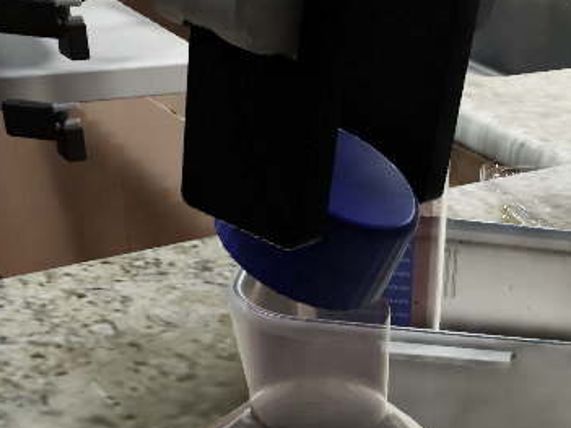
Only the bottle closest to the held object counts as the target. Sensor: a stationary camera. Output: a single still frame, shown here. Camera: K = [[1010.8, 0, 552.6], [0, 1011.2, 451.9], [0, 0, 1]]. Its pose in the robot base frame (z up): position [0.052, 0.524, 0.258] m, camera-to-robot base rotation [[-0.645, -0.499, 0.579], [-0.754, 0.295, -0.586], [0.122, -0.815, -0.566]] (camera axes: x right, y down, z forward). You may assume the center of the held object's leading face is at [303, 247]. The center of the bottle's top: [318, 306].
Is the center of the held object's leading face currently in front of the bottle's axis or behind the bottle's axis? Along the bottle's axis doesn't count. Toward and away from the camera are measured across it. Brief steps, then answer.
Bottom at [303, 247], bottle at [318, 306]
Gap along the axis ≈ 10.6 mm
Pushed straight on, it lands at [304, 302]
Its miss has a component of 3.0 px away from the viewer
Scale that way ≈ 2.58 px/mm
Offset = 3.0 / 2.58 = 1.2 mm
=> behind
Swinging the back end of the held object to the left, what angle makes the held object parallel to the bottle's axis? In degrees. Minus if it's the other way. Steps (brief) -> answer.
Bottom at [303, 247]
10 mm back along its center line: [325, 203]
If it were straight, that would be at [301, 192]
The difference has a component of 23.4 px to the right
At about 6.12 px/mm, that's 23.4 / 6.12 = 3.8 mm
Its back end leans asin(3.8 / 10) = 22° that way, so its bottom points to the left
=> +22
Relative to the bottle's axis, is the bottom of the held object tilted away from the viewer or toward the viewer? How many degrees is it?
away, 11°
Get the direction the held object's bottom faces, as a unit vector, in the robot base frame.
[0.35, 0.24, -0.91]
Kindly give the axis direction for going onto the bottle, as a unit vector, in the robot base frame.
[0.00, 0.00, -1.00]
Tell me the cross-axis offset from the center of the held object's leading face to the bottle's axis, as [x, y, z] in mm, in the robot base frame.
[-2.2, -1.6, 0.0]
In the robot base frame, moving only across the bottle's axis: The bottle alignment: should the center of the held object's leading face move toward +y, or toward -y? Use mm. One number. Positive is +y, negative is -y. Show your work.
Move to the right ≈ 2.4 mm, along [-0.49, -0.87, 0.00]
Move away from the viewer ≈ -1.2 mm, along [0.87, -0.49, 0.00]
y: 2.4 × -0.87 + -1.2 × -0.49 = -1.5 mm
=> -1.5
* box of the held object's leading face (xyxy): [214, 188, 384, 311]
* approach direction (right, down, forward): [-0.12, 0.82, 0.57]
